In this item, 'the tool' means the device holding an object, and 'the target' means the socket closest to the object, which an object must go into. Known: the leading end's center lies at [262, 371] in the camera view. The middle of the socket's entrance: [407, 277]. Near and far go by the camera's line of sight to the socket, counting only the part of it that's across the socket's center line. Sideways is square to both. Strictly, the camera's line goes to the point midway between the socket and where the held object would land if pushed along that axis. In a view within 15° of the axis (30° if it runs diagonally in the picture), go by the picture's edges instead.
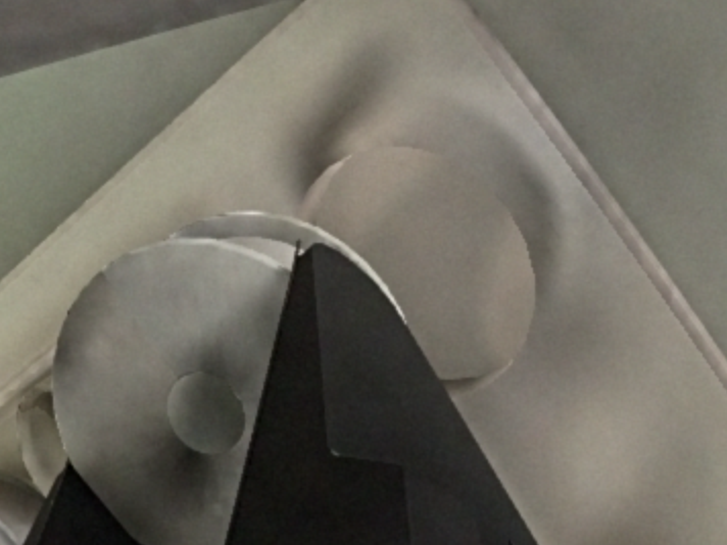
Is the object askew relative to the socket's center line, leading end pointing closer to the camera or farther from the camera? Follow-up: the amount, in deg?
Farther, 10°
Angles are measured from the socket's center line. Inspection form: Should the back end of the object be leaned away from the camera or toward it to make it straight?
The back end should be leaned 10° away from the camera.
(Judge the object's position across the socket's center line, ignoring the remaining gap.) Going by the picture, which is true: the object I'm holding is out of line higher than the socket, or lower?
higher
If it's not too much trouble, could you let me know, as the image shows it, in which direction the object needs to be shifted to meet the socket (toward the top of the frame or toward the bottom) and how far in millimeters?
Toward the bottom of the frame, 1.3 mm
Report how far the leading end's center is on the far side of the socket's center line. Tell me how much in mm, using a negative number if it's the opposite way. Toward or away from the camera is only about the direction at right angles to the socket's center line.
-5.9
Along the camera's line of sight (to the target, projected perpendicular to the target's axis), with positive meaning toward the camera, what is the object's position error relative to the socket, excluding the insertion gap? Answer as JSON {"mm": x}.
{"mm": 5.9}
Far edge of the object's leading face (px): [156, 452]
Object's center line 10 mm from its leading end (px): [208, 412]
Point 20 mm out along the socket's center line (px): [314, 351]
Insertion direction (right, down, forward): [0.52, -0.28, 0.81]
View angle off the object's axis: 29°
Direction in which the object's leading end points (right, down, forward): [0.41, -0.18, 0.89]
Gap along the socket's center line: 34.5 mm
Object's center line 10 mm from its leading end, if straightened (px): [192, 423]
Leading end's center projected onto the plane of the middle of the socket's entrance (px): [438, 235]
